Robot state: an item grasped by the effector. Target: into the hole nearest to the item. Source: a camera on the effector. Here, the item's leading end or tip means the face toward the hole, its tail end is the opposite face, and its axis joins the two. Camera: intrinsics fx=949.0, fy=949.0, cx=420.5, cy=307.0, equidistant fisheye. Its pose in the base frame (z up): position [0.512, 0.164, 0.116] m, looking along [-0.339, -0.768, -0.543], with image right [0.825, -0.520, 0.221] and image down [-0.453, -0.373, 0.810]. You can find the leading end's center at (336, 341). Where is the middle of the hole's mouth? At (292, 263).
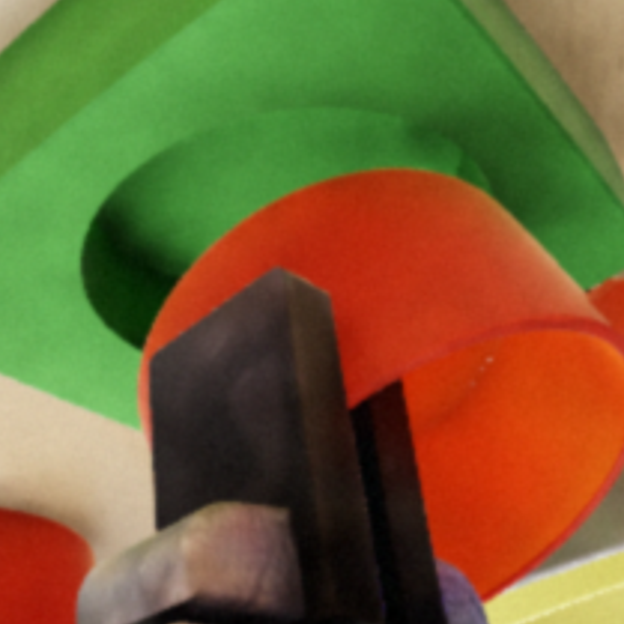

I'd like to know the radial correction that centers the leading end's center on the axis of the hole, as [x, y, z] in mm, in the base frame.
[-4.4, 0.9, 0.0]
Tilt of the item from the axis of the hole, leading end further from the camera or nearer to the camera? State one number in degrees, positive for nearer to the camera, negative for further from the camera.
-11
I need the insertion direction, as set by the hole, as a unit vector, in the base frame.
[0.00, 0.00, -1.00]
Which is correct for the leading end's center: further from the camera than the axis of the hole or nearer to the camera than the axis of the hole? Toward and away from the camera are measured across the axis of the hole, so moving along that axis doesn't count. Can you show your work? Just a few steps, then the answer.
Leading end at (336, 341), hole at (292, 263)
Gap along the axis ≈ 16.8 mm
Pushed straight in, it lands at (318, 252)
Its miss has a component of 5.7 px nearer to the camera
Scale that way ≈ 3.89 px/mm
Offset = 5.7 / 3.89 = 1.5 mm
=> Nearer
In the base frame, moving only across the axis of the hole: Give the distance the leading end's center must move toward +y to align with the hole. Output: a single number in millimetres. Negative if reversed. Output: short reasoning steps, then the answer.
Move to the right ≈ -4.2 mm, along [0.85, -0.52, 0.00]
Move further from the camera ≈ 1.5 mm, along [-0.52, -0.85, 0.00]
y: -4.2 × -0.52 + 1.5 × -0.85 = 0.9 mm
=> 0.9
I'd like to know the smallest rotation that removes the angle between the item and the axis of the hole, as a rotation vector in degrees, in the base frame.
[1, -20, 0]
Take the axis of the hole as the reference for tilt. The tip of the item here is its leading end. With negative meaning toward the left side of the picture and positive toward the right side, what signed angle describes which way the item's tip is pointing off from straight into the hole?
-16°
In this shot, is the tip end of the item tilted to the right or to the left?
It's tilted to the left.
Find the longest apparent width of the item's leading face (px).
410
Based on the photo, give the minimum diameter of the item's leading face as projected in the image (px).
274
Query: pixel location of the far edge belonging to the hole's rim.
(315, 368)
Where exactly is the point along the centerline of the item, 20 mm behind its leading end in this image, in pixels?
(400, 436)
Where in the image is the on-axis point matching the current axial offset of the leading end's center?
(309, 352)
